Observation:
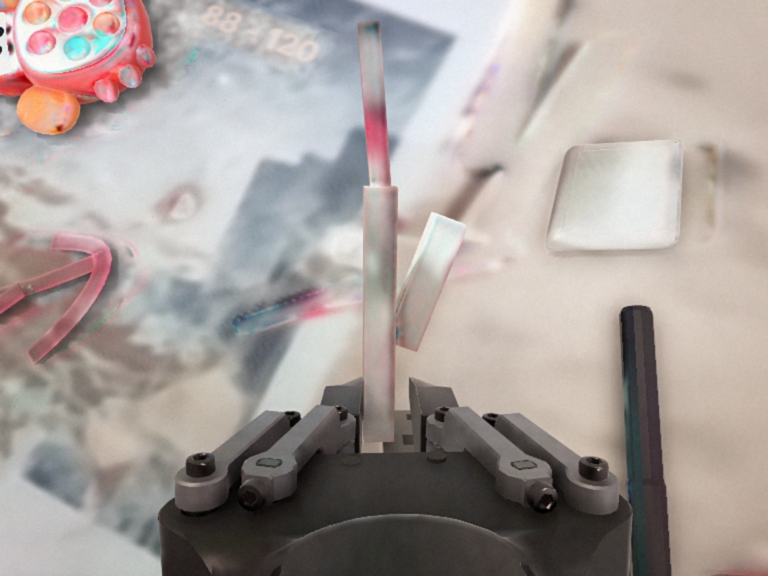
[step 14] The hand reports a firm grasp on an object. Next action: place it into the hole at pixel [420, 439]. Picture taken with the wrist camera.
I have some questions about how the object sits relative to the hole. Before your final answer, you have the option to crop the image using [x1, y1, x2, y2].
[290, 330, 470, 510]
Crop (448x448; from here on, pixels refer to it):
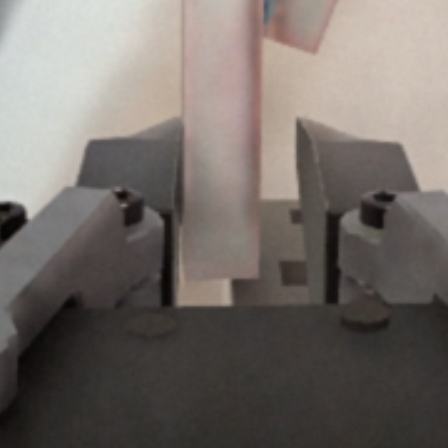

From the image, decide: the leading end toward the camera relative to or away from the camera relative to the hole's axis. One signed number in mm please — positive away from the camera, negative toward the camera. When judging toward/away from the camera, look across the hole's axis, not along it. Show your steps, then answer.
Leading end at [219, 266], hole at [324, 273]
Gap along the axis ≈ 1.3 mm
Pushed straight in, it lands at [219, 275]
Its miss has a component of 4.7 px toward the camera
Scale that way ≈ 2.5 px/mm
Offset = 4.7 / 2.5 = 1.9 mm
So: -1.9

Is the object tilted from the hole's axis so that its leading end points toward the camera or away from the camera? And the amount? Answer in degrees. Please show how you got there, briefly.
If it were straight, the object would be seen about 69° from end-on
It's seen about 61° from end-on
Its back end leans 69 - 61 = 8° toward the camera, so its leading end points away from the camera
So: away, 8°

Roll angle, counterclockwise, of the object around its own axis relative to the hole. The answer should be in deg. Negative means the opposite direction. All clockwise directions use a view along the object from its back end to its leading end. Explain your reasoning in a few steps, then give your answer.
Across its leading end, its midline runs from [182, 269] to [255, 264]
Matched to the hole, that would run from [182, 267] to [256, 266]
So it's rolled about 4° counterclockwise
So: +4

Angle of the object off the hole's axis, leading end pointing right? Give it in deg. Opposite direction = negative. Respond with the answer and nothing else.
+1

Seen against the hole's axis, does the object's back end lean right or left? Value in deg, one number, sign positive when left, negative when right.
+1
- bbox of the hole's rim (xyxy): [278, 260, 372, 285]
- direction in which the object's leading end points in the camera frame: [0.01, 0.97, 0.25]
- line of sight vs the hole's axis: 69°
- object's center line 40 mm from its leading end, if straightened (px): [222, 4]
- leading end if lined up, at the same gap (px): [324, 264]
